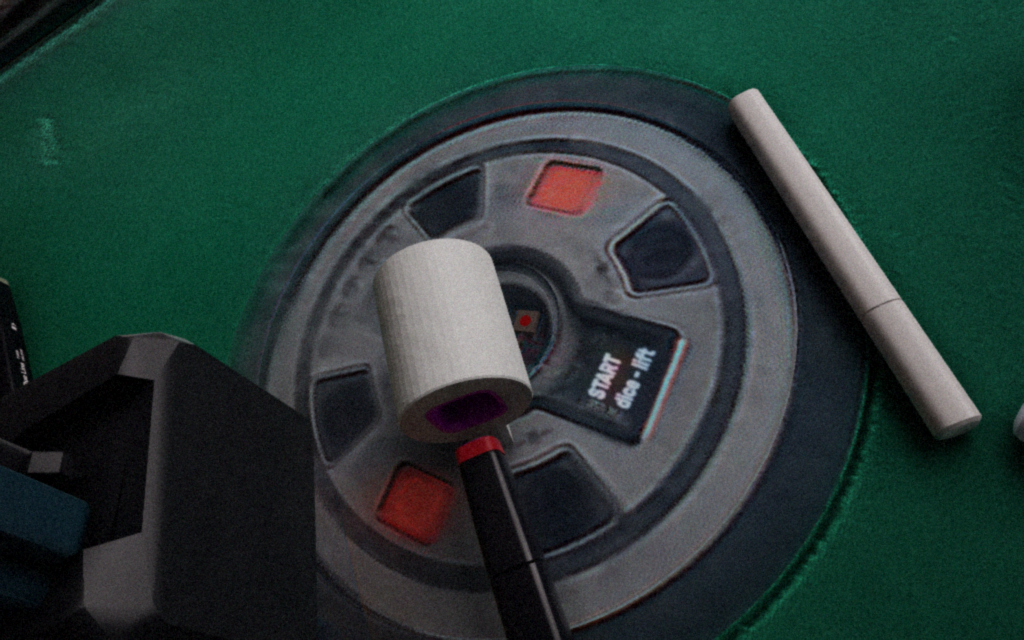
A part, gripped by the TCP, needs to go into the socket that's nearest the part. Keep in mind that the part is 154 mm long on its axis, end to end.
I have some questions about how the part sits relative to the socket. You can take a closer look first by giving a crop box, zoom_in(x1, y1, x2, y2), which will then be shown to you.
zoom_in(310, 300, 610, 600)
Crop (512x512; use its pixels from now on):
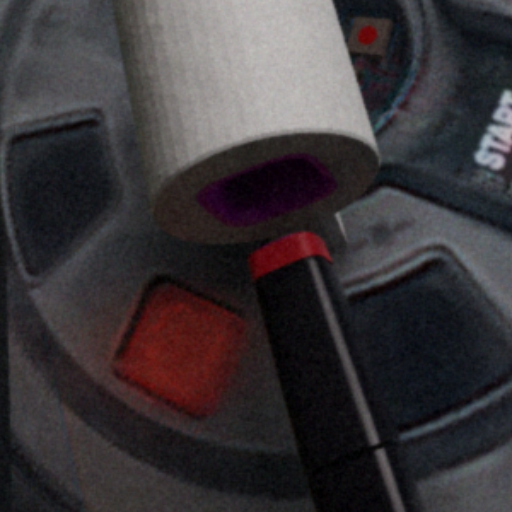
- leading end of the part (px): (284, 247)
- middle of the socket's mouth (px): (268, 191)
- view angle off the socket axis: 65°
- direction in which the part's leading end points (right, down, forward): [-0.32, -0.83, 0.45]
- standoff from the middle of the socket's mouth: 7 mm
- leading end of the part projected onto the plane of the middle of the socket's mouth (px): (276, 211)
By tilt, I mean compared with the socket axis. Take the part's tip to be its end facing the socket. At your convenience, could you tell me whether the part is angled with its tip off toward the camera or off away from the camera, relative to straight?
Toward
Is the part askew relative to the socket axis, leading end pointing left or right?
left
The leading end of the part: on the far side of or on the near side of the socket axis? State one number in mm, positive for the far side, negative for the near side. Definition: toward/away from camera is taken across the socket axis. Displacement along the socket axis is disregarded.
9
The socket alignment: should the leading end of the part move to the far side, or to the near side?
near side
